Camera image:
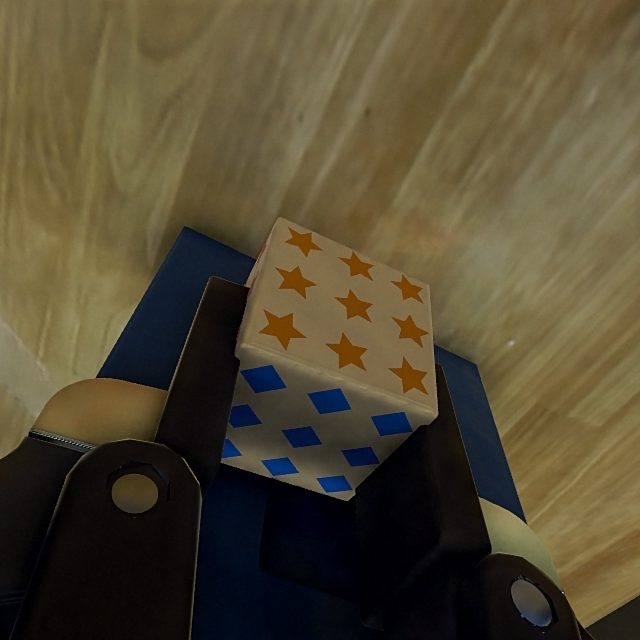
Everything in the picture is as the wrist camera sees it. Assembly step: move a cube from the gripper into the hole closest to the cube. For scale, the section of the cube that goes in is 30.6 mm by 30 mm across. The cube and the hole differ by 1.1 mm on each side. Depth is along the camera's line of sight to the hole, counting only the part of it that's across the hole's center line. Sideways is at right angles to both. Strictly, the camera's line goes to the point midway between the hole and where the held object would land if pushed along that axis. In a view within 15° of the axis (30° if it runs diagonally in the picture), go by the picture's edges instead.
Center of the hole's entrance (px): (345, 515)
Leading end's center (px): (280, 410)
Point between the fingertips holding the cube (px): (310, 362)
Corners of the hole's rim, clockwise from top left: (277, 423), (409, 476), (427, 625), (256, 570)
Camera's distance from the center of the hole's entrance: 10.9 cm
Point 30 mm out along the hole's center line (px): (437, 419)
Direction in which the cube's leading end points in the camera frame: [-0.42, 0.63, 0.65]
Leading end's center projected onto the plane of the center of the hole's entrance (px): (261, 438)

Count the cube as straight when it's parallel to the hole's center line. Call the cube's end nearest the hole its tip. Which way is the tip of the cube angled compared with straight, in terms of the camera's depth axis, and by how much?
Away from the camera, 9°

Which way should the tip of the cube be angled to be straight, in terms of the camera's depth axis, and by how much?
Toward the camera, 9°

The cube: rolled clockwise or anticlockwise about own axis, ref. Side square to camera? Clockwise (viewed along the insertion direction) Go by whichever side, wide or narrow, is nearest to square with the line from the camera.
Anticlockwise
